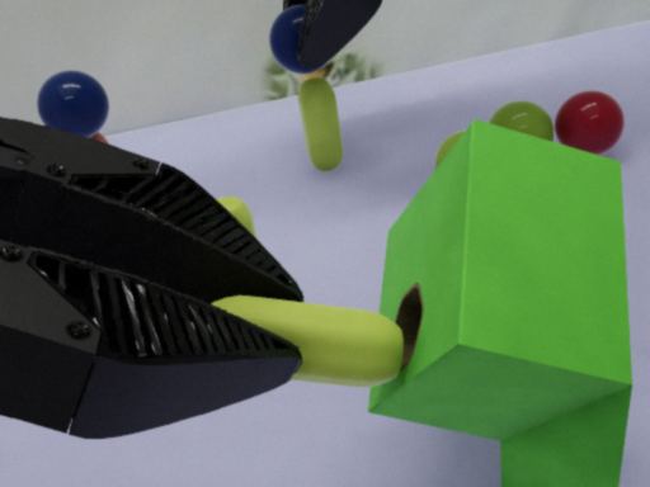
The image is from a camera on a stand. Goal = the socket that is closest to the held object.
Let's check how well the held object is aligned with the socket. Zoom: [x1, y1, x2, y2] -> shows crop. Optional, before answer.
[250, 210, 480, 440]
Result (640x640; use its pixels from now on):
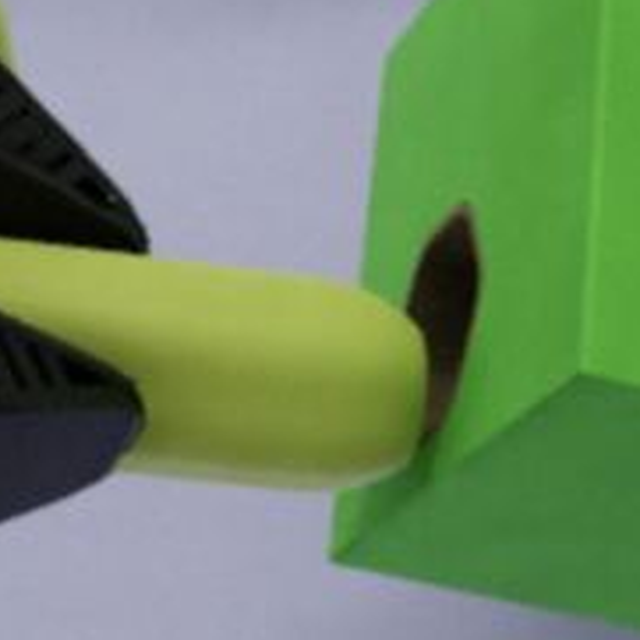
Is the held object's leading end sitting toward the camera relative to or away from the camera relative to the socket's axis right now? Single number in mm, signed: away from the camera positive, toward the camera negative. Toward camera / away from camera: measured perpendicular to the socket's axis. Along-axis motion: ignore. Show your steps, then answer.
Leading end at (413, 397), socket at (434, 328)
Gap along the axis ≈ 1.7 mm
Pushed straight in, it lands at (429, 401)
Its miss has a component of 11.0 px toward the camera
Scale that way ≈ 3.07 px/mm
Offset = 11.0 / 3.07 = 3.6 mm
Answer: -3.6
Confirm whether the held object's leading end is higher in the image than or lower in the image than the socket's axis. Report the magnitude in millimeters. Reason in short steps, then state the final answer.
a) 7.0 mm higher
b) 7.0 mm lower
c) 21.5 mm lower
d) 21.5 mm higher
Leading end at (413, 397), socket at (434, 328)
Gap along the axis ≈ 1.7 mm
Pushed straight in, it lands at (429, 401)
Its miss has a component of 72.2 px down in the image
Scale that way ≈ 10.26 px/mm
Offset = 72.2 / 10.26 = 7.0 mm
Answer: b
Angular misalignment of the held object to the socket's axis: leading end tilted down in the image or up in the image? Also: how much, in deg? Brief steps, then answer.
Leading end at (413, 397)
20 mm back along its center line: (209, 373)
If it were straight, that would be at (216, 351)
The difference has a component of 22.7 px down in the image
At about 10.54 px/mm, that's 22.7 / 10.54 = 2.2 mm
Its tail end leans asin(2.2 / 20) = 6° that way, so its leading end points up in the image
Answer: up, 6°
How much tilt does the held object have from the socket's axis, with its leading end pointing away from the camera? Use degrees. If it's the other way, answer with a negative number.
-5
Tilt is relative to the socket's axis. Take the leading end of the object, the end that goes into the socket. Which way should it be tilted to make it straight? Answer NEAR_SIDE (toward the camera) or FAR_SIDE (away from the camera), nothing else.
FAR_SIDE
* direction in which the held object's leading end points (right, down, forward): [0.99, 0.13, 0.10]
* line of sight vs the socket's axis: 73°
